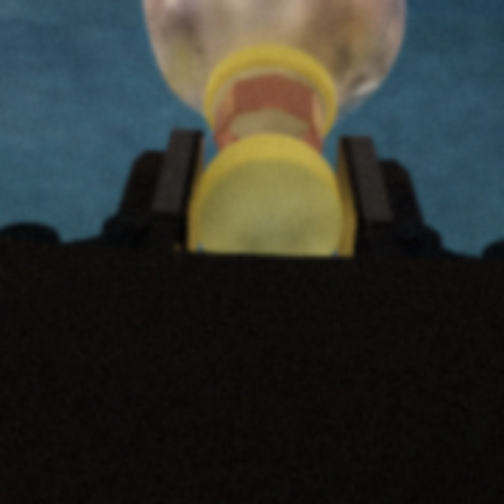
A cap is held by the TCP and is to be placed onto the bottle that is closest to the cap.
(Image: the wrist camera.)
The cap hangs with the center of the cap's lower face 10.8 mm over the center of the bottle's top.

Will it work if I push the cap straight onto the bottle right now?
No. Swing the cap's rear end 2.3° to the left and 20.3° further from the camera, pivoting on its leading end. Move the cap 4.9 mm nearer to the camera. Then push it straight on.
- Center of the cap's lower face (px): (268, 195)
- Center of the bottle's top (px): (268, 144)
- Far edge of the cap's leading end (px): (266, 256)
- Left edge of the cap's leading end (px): (199, 193)
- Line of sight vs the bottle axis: 42.7°
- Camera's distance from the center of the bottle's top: 20.1 cm
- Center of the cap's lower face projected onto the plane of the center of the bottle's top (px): (270, 160)
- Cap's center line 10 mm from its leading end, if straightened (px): (266, 230)
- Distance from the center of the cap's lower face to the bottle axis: 4.9 mm
